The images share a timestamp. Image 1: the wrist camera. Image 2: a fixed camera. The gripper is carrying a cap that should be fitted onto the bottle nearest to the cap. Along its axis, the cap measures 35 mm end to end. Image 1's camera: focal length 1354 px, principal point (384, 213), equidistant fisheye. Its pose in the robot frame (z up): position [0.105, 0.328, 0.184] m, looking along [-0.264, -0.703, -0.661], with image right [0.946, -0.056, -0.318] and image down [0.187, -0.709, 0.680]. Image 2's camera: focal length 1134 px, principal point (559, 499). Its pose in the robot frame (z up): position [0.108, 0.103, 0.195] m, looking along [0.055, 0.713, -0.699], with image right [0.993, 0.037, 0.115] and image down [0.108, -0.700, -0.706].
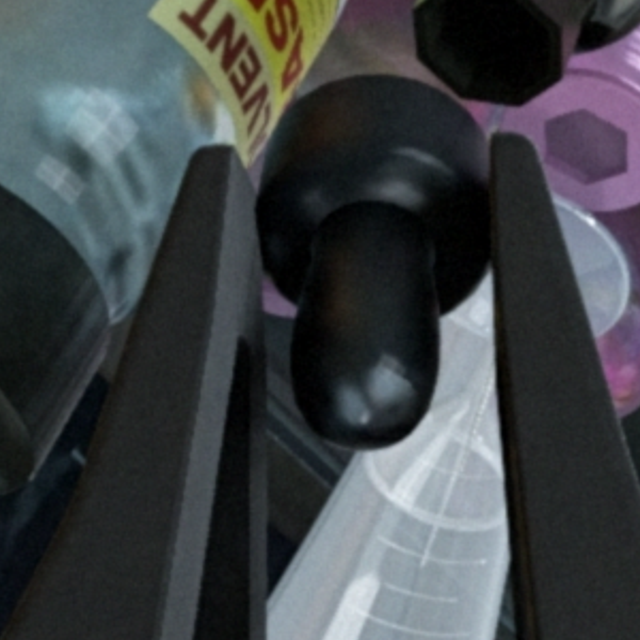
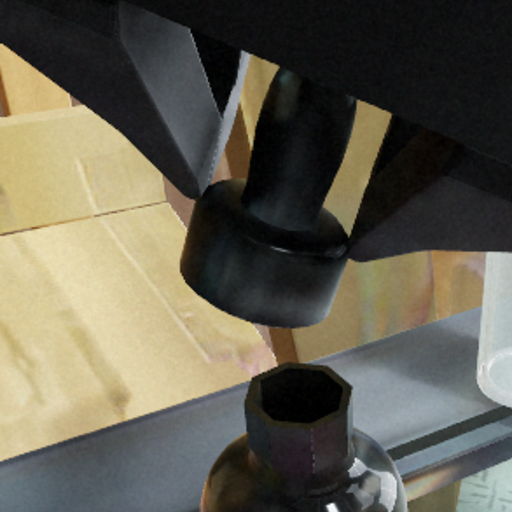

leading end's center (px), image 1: (379, 168)
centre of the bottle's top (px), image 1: (487, 44)
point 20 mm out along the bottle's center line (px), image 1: (430, 170)
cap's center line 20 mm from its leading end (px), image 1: (369, 300)
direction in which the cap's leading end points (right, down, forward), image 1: [0.04, -0.58, 0.82]
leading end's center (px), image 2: (255, 290)
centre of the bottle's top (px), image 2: (298, 394)
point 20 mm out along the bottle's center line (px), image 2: (292, 289)
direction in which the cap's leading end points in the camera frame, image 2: [-0.40, 0.75, 0.53]
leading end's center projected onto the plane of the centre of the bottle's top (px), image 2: (264, 395)
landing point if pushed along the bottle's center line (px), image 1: (439, 45)
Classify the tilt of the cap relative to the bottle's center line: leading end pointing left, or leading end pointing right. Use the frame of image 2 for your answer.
left
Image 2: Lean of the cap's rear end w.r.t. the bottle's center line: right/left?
right
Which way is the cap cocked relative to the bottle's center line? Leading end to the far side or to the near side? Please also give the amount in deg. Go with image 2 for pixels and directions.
5° to the near side
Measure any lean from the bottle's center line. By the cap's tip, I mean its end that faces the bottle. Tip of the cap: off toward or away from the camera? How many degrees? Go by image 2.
Toward, 5°
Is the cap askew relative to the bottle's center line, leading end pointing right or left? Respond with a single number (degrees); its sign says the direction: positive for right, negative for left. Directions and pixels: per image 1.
-12
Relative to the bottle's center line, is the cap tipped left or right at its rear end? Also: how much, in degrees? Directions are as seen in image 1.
12° right
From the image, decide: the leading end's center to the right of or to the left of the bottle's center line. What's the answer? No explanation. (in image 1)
left
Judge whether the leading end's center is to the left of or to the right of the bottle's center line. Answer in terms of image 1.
left
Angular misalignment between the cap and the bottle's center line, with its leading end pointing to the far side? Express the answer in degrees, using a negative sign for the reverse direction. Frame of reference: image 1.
15
